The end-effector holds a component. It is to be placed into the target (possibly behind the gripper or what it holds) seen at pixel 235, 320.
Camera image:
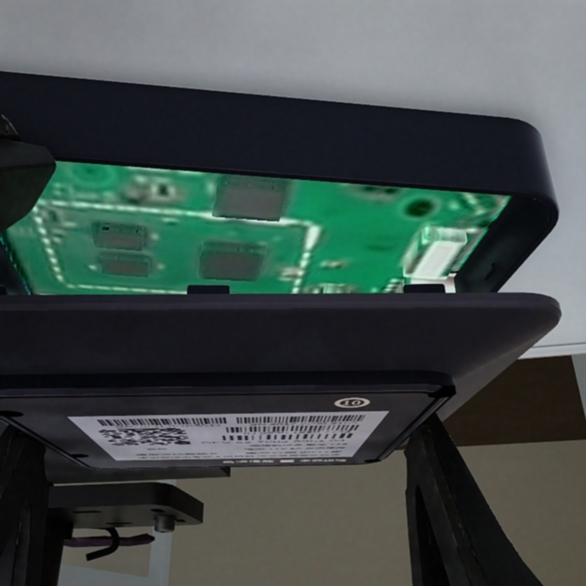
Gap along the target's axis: 15.7 mm
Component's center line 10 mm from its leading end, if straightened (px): [225, 426]

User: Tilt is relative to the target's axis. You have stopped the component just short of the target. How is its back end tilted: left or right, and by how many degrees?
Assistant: Right, 2°

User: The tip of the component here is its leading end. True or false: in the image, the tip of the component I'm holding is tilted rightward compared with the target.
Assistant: False
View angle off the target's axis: 65°
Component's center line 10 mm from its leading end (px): [226, 427]
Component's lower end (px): [227, 382]

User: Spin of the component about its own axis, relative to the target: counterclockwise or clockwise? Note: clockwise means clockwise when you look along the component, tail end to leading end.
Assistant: Counterclockwise

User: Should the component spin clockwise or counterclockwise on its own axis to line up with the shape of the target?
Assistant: Clockwise
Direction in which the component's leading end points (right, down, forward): [-0.02, -0.91, 0.40]

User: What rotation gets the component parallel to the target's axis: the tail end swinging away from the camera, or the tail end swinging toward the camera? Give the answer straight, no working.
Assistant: Toward

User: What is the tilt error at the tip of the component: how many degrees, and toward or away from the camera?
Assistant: 4° toward the camera

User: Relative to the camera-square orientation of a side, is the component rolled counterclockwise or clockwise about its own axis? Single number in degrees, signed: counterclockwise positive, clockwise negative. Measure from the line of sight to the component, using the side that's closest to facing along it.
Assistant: 3
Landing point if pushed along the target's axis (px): [230, 317]
